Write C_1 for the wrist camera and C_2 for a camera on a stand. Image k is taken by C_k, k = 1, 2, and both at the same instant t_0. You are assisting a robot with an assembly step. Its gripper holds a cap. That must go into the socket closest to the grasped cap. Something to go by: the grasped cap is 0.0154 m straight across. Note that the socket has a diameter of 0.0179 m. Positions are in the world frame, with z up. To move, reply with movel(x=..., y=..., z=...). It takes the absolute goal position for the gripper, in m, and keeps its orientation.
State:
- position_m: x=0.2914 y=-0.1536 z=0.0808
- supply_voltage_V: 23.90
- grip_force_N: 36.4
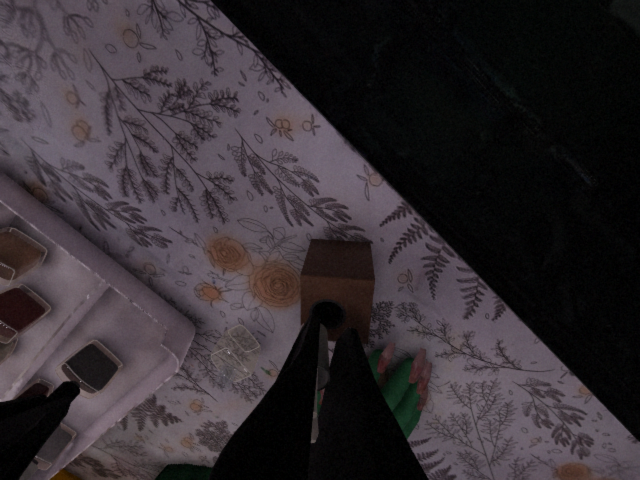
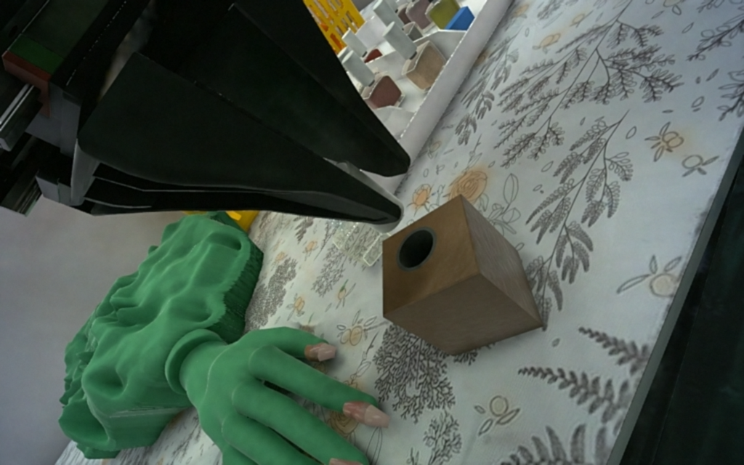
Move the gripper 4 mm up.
movel(x=0.2914, y=-0.1536, z=0.0848)
